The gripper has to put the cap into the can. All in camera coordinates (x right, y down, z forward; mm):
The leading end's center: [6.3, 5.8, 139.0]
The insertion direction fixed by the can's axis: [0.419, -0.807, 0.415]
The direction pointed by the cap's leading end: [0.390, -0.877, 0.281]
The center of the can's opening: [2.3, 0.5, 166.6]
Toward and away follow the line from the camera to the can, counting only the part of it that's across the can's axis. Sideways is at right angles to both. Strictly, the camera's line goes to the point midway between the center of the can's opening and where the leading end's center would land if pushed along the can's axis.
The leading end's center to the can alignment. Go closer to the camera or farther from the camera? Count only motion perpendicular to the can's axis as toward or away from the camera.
Farther
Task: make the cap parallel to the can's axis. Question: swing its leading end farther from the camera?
Yes
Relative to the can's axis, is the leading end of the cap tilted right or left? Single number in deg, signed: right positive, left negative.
-3
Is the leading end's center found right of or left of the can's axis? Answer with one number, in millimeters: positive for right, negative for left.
7
